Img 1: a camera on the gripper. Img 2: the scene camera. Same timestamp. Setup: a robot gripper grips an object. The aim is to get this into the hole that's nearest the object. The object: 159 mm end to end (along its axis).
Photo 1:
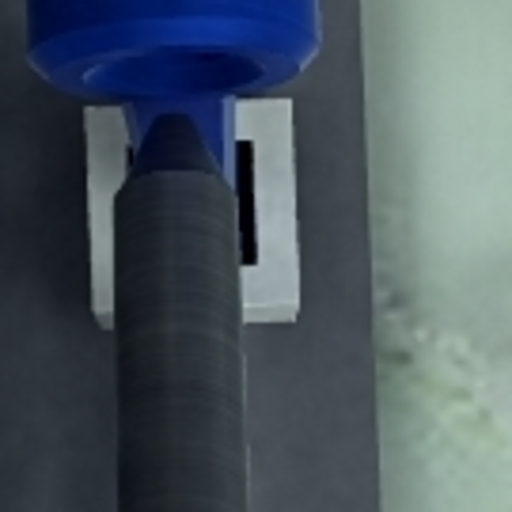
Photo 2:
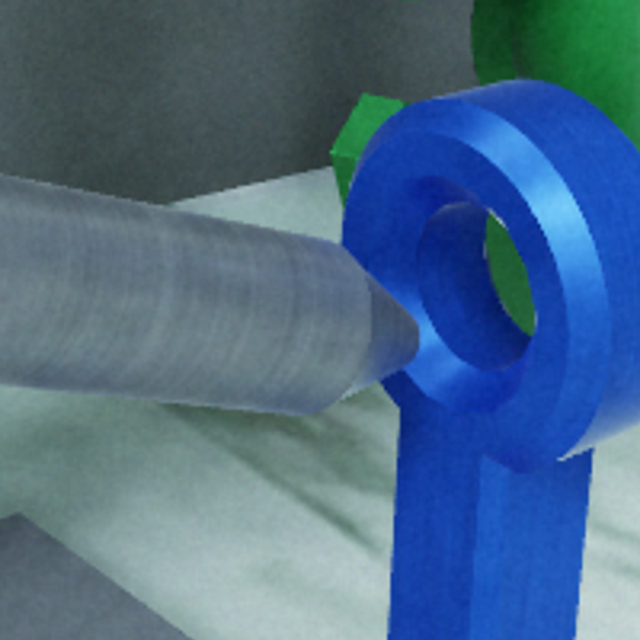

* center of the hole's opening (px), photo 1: (174, 74)
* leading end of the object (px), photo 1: (172, 122)
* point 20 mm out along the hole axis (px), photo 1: (182, 283)
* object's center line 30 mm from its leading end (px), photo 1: (180, 398)
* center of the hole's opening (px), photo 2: (448, 296)
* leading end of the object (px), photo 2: (400, 340)
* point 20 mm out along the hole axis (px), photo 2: (220, 373)
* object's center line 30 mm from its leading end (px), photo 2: (54, 288)
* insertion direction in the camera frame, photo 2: [0.66, -0.23, 0.71]
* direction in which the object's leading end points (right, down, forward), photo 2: [0.57, 0.14, 0.81]
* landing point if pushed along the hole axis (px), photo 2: (443, 325)
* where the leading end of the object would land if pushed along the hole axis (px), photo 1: (171, 80)
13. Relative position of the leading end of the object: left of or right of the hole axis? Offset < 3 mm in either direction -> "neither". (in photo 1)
neither
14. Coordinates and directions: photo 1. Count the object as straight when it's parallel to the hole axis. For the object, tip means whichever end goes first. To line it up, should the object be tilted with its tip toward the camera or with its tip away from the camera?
Tilt it 22.7° with its tip toward the camera.
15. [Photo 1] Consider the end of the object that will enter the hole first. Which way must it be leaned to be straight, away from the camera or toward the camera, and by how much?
Toward the camera, 22.7°
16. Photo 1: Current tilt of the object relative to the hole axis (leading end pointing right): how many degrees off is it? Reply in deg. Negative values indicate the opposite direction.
0.5
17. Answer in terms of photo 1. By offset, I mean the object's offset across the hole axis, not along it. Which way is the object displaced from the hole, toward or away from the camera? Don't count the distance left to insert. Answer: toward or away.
away
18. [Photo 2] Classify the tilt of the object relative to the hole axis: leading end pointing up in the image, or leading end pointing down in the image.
down
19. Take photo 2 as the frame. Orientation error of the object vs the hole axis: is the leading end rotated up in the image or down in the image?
down
